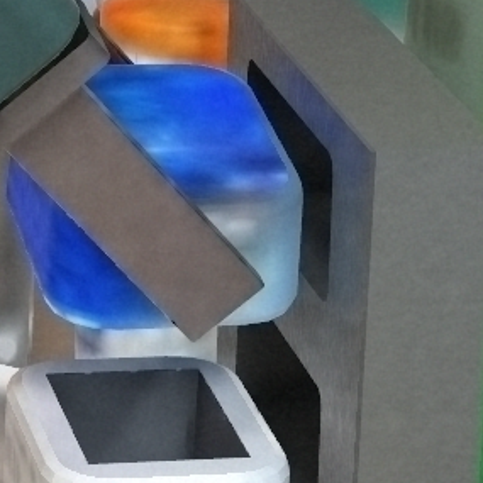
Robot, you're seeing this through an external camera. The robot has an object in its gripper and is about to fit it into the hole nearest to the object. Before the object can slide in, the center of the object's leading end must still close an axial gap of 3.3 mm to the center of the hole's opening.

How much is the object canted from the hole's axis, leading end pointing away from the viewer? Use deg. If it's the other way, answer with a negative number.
0
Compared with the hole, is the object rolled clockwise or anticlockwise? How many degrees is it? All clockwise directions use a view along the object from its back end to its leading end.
8° clockwise
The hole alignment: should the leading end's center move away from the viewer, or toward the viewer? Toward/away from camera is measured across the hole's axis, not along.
Away
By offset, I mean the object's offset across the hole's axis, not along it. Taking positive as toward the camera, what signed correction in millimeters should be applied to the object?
-3.0 mm
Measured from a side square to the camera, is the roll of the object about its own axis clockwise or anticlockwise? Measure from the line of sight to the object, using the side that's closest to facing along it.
Clockwise
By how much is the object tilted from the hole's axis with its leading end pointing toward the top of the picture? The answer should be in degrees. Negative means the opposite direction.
+1
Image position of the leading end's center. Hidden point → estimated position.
[273, 186]
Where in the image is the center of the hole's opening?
[285, 176]
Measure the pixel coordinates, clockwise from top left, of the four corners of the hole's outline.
[247, 54], [334, 159], [327, 308], [242, 192]
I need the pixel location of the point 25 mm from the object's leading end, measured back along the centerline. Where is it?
[152, 194]
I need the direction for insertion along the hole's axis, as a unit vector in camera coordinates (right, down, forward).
[0.97, -0.07, 0.21]
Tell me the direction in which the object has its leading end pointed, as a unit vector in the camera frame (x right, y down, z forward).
[0.97, -0.08, 0.21]
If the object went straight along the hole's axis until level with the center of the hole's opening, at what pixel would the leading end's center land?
[290, 185]
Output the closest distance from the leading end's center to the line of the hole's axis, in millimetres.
3.5
